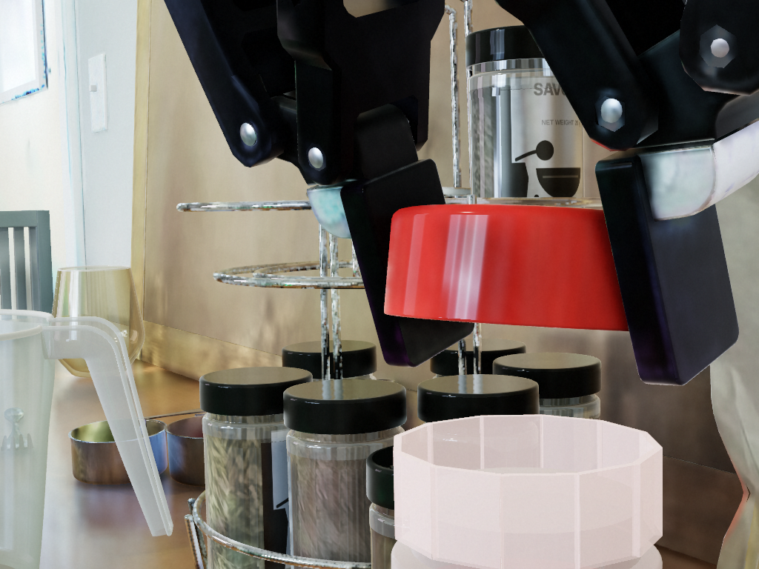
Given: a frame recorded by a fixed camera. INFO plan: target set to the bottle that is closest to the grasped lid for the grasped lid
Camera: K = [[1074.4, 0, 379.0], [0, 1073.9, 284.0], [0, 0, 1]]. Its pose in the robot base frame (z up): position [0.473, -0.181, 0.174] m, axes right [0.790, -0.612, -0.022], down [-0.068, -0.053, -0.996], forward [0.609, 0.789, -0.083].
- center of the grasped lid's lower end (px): (533, 322)
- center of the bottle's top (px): (523, 441)
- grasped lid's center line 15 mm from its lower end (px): (538, 240)
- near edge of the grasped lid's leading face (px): (535, 327)
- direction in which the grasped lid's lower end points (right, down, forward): [-0.06, 1.00, 0.00]
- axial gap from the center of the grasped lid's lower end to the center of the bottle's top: 21.2 mm
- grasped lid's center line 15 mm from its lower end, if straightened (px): (532, 240)
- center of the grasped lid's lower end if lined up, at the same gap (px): (522, 325)
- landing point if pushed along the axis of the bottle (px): (534, 437)

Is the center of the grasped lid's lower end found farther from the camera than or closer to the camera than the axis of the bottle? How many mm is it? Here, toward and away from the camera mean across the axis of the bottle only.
farther, 3.4 mm

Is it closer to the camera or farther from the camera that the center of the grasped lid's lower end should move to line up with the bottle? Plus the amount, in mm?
closer, 3.4 mm

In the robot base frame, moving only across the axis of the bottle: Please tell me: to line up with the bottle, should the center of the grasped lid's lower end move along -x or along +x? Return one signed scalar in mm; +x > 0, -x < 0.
-3.8

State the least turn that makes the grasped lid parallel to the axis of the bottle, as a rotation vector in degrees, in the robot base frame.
[1, -7, 0]

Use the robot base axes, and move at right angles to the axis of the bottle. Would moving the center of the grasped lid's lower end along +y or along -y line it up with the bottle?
-y

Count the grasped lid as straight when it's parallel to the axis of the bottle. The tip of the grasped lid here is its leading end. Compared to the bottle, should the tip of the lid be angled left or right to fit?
Right.

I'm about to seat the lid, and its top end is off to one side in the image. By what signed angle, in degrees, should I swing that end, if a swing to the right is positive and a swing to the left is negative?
-4°

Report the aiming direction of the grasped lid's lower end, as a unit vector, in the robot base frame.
[-0.12, -0.02, -0.99]

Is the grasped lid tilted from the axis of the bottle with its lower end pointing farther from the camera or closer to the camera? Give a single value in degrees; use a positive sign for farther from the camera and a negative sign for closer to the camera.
-5

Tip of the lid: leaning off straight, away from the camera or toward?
Toward
